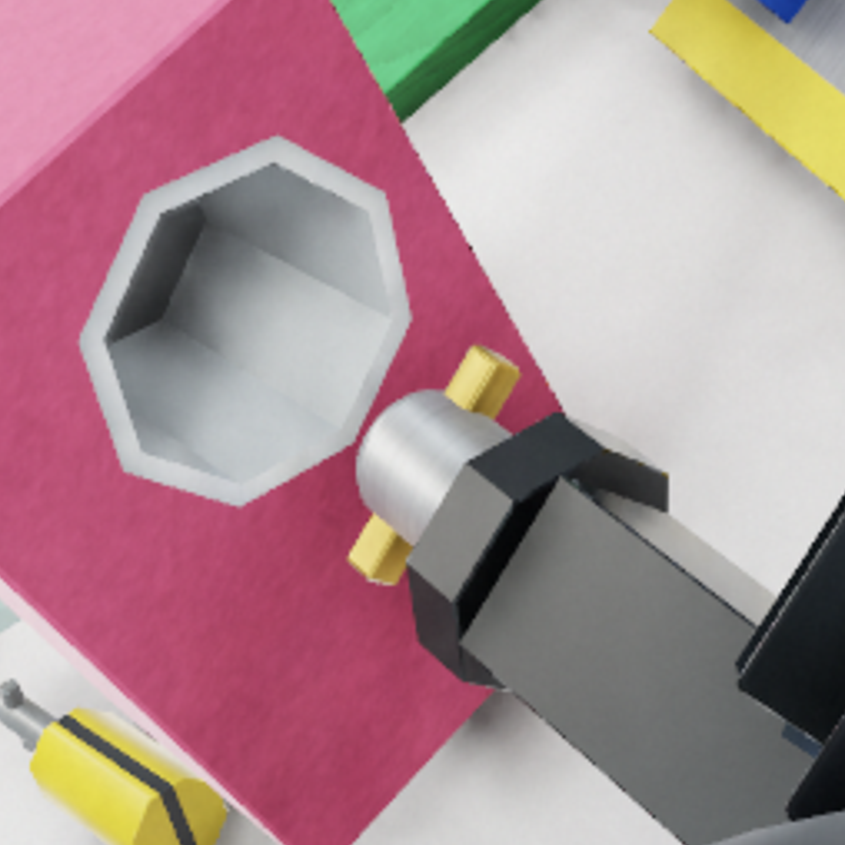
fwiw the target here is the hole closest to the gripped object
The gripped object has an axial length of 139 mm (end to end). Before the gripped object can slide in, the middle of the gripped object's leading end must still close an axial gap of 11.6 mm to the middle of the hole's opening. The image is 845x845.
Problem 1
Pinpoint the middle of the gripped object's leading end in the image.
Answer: [408, 446]

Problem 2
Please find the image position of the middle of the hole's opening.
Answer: [257, 329]

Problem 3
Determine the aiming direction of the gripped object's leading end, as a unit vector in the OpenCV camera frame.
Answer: [-0.68, -0.54, 0.49]

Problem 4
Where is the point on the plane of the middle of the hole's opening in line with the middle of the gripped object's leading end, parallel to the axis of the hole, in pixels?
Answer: [346, 409]

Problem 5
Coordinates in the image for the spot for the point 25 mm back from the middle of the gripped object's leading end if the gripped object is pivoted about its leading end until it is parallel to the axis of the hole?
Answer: [558, 535]

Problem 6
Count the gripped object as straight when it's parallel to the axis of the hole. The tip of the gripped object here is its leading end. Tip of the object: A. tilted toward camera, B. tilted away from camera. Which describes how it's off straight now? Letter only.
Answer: A

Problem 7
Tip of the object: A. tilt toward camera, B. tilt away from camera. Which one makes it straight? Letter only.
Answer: B

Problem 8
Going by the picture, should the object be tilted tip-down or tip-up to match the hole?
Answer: tip-down

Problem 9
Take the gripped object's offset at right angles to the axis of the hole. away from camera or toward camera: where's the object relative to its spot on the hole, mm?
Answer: away from camera, 16.3 mm

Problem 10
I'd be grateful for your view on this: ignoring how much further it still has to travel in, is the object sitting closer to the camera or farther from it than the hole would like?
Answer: farther
